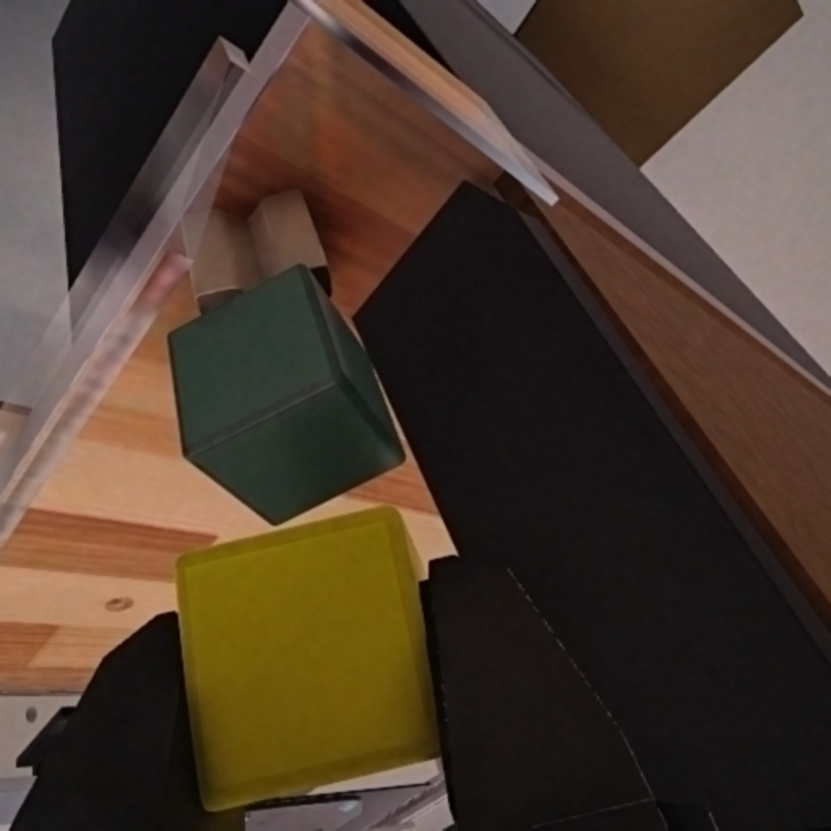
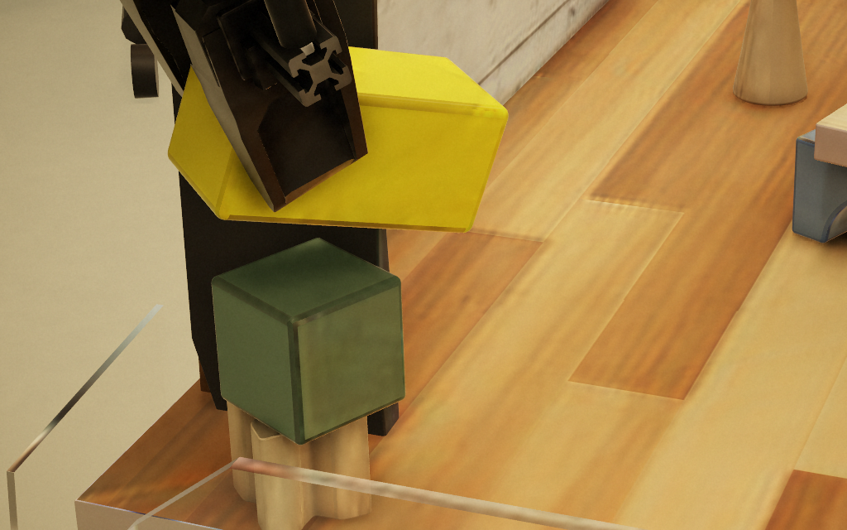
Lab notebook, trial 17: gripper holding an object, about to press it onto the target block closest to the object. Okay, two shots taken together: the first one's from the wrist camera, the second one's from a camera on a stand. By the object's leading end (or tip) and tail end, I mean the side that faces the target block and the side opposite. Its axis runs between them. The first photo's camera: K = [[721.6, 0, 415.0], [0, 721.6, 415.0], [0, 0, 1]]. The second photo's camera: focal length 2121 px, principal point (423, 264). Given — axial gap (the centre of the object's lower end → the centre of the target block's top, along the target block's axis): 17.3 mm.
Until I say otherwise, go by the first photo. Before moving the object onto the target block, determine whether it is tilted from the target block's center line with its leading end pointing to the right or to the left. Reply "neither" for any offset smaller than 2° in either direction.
Right
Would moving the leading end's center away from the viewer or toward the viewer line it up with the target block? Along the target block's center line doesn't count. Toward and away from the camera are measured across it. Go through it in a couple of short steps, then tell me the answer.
The first photo: leading end at (328, 561), target block at (304, 462)
The second photo: leading end at (319, 198), target block at (305, 276)
Let g be the gap along the axis, d the offset away from the first photo's camera, and s the offset to the right in the first photo
s ≈ -0.4 mm
In the first photo it looks 16.3 mm out along the axis: 0.8 g + 0.59 d = 16.3
In the second photo it looks 4.0 mm across the axis (right is positive): 0.96 d - 0.29 s = 4.0
Solving: g = 17.4 mm, d = 4.0 mm
Answer: Toward
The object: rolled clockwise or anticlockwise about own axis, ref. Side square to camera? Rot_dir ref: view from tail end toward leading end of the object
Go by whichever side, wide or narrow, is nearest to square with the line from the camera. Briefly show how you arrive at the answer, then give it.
Across its leading end, its midline runs from (242, 581) to (414, 540)
Square to the camera, that would run from (238, 579) to (414, 543)
So it's rolled about 9° anticlockwise
Answer: Anticlockwise
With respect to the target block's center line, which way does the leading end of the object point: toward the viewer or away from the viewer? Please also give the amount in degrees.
Toward, 18°
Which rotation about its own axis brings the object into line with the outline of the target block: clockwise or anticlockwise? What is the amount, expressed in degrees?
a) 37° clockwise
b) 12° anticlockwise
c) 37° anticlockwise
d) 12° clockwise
b
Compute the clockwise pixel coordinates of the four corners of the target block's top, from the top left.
(178, 459), (343, 375), (410, 464), (272, 532)
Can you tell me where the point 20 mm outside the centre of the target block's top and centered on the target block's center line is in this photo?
(331, 563)
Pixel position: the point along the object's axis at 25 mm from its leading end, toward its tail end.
(357, 726)
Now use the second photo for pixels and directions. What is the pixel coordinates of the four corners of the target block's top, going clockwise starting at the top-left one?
(207, 275), (318, 234), (404, 276), (291, 321)
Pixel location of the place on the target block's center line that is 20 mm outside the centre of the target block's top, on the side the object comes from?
(299, 188)
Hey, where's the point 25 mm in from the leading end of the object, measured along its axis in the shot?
(353, 88)
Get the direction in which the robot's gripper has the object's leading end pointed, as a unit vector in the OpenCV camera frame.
[-0.29, 0.88, 0.38]
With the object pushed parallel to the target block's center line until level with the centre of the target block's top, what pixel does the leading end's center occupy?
(324, 273)
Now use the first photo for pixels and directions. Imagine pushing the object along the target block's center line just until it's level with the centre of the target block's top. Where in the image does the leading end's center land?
(305, 476)
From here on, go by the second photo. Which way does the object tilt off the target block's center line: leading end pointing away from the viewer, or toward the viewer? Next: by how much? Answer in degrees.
Toward, 1°
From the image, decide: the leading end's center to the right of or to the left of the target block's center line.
Right
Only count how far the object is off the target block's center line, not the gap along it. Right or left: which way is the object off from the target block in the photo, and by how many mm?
Right, 4.0 mm
